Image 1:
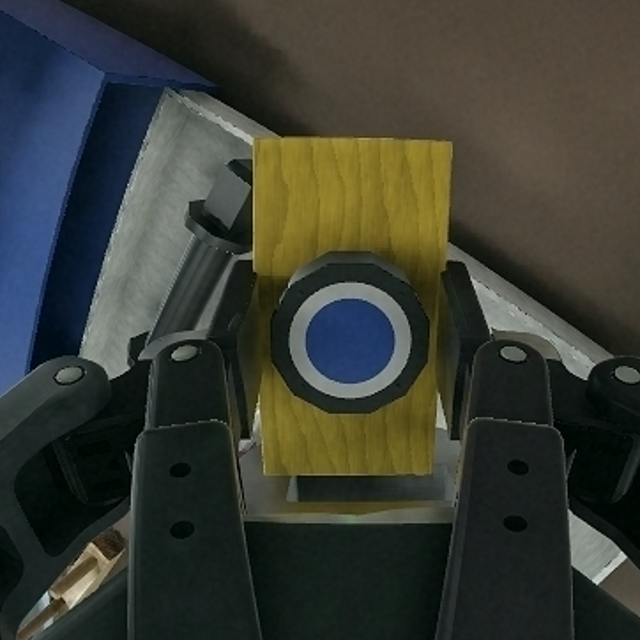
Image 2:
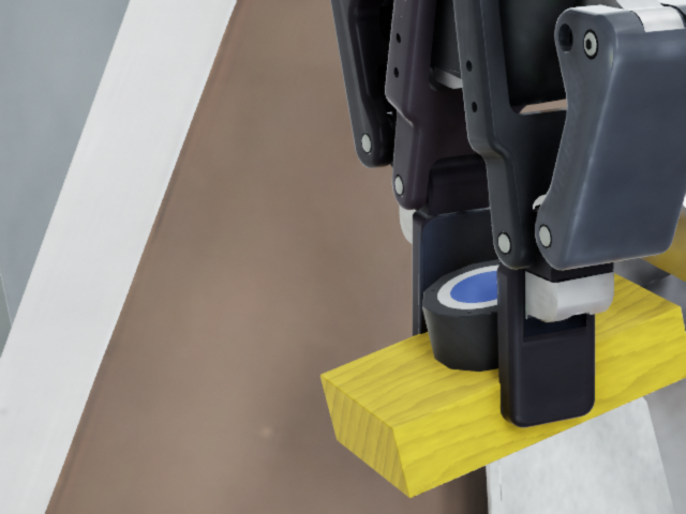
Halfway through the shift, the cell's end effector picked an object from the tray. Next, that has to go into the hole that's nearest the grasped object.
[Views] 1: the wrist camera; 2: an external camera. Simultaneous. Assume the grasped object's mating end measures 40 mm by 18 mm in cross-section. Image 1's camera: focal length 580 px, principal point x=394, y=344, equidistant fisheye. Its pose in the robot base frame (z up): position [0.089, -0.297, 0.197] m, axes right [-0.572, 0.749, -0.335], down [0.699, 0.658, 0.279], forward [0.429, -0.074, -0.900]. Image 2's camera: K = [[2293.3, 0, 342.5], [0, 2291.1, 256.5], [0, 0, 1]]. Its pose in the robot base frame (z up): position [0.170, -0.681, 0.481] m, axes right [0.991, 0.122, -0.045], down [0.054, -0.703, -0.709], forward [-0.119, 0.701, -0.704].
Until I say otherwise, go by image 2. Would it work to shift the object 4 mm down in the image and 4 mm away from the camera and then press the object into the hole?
Not yet. That move goes the wrong way. Roll the object 3 degrees clockwise, as seen from its rear end. Move the object 4 mm up in the image and 4 mm away from the camera. Then slide it straight in.

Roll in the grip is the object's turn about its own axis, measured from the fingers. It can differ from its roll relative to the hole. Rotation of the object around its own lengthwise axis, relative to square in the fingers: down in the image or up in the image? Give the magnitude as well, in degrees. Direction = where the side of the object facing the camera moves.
Up, 1 degree

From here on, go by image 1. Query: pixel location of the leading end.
x=347, y=457

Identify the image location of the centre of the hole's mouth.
x=370, y=481

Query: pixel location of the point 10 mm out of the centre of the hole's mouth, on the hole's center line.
x=370, y=446

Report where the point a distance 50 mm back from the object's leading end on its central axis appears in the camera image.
x=349, y=257

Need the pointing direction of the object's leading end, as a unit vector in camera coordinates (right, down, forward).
[-0.03, 0.95, 0.32]

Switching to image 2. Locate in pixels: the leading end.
x=642, y=316

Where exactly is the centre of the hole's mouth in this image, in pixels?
x=649, y=293

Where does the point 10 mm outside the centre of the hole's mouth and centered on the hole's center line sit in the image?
x=614, y=309

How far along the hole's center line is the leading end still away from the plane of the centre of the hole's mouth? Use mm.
6 mm

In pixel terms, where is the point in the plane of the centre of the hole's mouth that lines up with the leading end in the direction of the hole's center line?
x=663, y=306

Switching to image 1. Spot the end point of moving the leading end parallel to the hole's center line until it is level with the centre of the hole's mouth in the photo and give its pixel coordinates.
x=348, y=478
